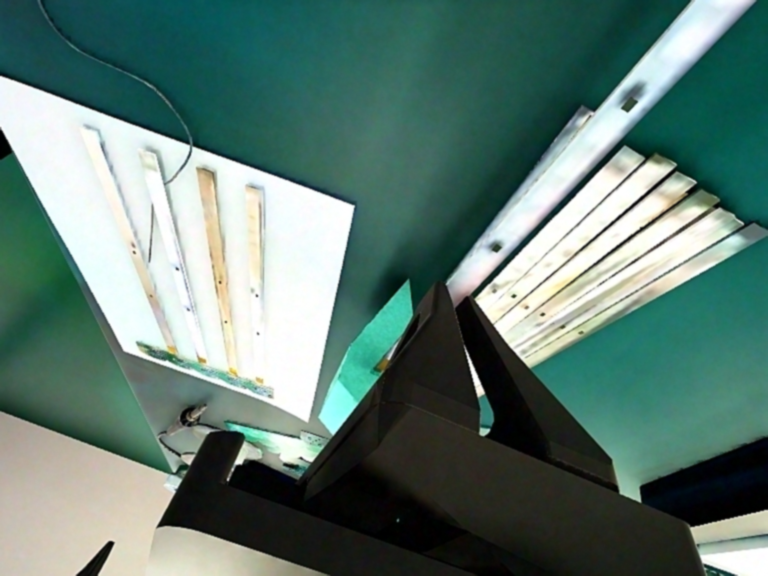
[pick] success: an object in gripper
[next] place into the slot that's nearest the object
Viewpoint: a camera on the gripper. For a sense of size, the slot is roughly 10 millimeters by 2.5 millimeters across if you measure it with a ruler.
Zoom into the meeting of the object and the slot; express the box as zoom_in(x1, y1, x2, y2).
zoom_in(320, 330, 420, 430)
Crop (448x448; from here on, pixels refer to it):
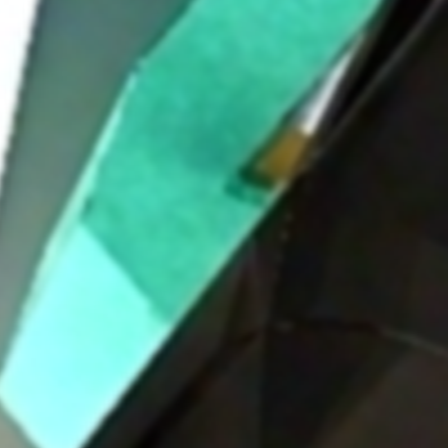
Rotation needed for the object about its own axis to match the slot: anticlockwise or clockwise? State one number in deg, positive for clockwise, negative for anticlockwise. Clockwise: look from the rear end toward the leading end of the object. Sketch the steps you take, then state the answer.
Across its leading end, its midline runs from [236, 173] to [313, 205]
Matched to the slot, that would run from [237, 172] to [313, 206]
So it's rolled about 2° anticlockwise
Answer: 2
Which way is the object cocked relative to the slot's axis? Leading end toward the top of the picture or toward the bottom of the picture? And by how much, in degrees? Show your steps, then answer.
Leading end at [275, 189]
10 mm back along its center line: [313, 148]
If it were straight, that would be at [304, 148]
The difference has a component of 1.7 px toward the top of the picture
At about 9.0 px/mm, that's 1.7 / 9.0 = 0.2 mm
Its rear end leans asin(0.2 / 10) = 1° that way, so its leading end points toward the bottom of the picture
Answer: 1° down
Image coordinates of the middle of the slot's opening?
[269, 200]
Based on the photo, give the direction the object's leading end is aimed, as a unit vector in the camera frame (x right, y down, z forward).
[-0.39, 0.56, 0.73]
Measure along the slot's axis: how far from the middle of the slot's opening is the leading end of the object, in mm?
2.2 mm
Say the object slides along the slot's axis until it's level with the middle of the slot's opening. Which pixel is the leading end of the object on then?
[269, 198]
